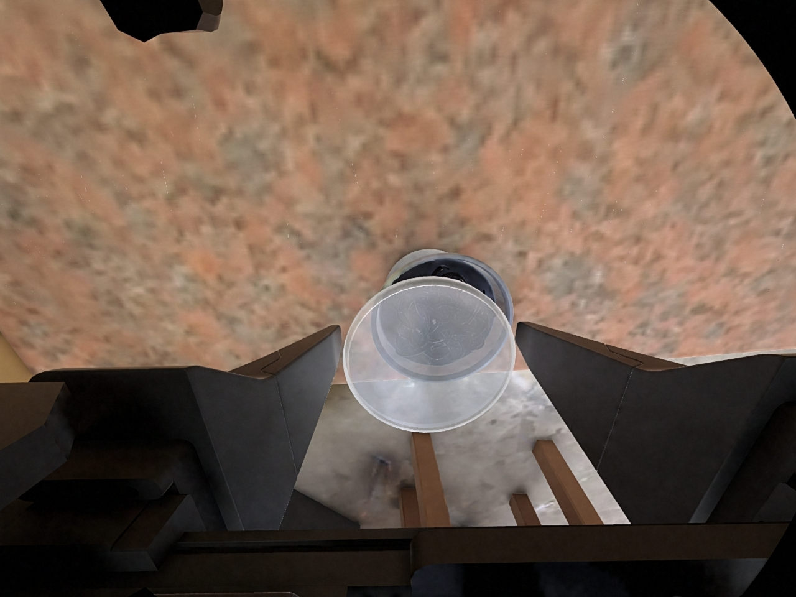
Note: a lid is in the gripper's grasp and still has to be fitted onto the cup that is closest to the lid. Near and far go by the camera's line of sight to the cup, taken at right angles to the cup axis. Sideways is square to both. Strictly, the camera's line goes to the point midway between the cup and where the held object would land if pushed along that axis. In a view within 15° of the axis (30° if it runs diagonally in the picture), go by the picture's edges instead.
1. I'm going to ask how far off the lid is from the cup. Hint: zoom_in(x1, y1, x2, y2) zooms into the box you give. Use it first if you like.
zoom_in(240, 200, 560, 520)
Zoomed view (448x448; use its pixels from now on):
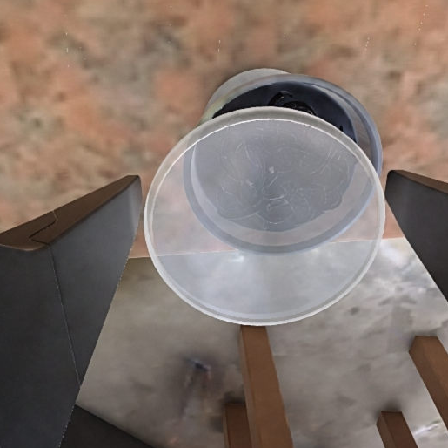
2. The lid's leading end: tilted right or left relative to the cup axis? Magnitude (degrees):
0 deg
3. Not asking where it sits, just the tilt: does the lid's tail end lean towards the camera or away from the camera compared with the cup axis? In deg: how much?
4 deg towards
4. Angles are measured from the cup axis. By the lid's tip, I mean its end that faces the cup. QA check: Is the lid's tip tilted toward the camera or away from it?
The tip is tilted 4° away from the camera.
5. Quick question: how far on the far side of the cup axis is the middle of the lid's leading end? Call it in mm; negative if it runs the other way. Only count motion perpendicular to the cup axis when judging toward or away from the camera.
+5.0
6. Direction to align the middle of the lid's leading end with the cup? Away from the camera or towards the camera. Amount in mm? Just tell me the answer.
5.0 mm towards
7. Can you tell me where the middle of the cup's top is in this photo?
(283, 175)
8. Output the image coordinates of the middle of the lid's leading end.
(262, 220)
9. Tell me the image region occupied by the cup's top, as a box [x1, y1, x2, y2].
[183, 74, 383, 257]
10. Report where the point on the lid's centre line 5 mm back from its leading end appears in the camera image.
(264, 228)
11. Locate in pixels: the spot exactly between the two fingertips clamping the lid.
(261, 187)
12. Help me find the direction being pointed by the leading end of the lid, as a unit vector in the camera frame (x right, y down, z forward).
[-0.01, -0.29, 0.96]
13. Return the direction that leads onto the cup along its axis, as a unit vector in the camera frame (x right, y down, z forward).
[-0.04, -0.35, 0.94]
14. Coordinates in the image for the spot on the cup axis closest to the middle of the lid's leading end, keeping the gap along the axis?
(293, 197)
